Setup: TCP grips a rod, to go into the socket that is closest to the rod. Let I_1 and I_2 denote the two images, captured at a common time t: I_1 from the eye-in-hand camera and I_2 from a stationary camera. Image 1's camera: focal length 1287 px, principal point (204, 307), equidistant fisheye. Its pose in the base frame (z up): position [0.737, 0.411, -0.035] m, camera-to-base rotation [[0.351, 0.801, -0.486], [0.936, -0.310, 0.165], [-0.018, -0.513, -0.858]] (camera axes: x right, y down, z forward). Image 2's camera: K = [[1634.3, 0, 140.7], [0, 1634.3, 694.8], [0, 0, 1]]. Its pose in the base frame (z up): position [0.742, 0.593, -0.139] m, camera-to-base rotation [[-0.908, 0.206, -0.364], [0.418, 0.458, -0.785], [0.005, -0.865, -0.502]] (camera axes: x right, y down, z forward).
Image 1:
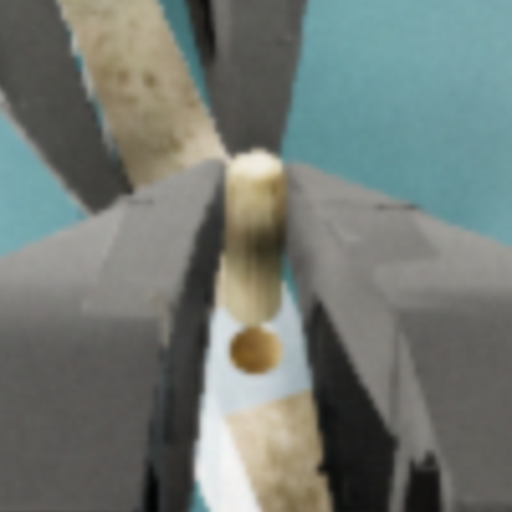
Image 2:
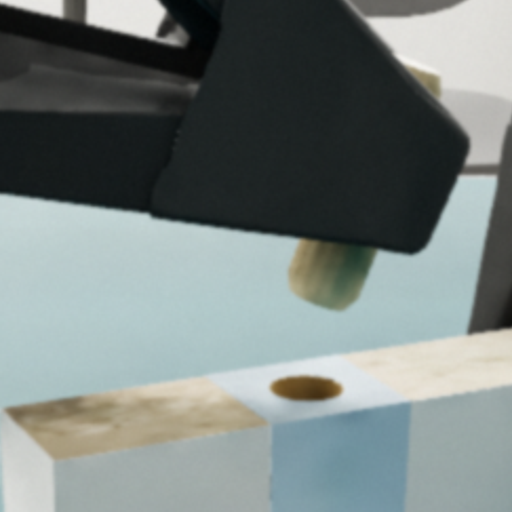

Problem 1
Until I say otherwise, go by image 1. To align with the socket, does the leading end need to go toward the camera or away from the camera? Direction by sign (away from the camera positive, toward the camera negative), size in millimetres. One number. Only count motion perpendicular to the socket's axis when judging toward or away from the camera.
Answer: -0.7
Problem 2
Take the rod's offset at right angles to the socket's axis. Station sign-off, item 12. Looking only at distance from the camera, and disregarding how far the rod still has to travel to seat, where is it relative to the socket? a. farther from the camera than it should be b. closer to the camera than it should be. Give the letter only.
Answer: a
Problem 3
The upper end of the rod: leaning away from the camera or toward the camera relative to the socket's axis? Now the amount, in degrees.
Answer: Away, 18°
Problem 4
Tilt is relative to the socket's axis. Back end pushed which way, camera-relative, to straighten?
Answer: Toward the camera.
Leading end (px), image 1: (252, 312)
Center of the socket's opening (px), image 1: (255, 350)
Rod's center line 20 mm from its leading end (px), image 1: (255, 196)
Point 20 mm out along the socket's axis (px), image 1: (257, 277)
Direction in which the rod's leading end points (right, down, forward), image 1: [0.00, 0.76, 0.65]
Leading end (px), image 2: (317, 298)
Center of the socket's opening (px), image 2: (306, 388)
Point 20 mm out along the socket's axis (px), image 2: (317, 200)
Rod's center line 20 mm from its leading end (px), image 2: (391, 110)
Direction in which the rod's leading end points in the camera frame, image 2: [-0.32, 0.82, 0.47]
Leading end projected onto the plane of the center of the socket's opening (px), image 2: (312, 386)
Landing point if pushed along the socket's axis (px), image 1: (251, 346)
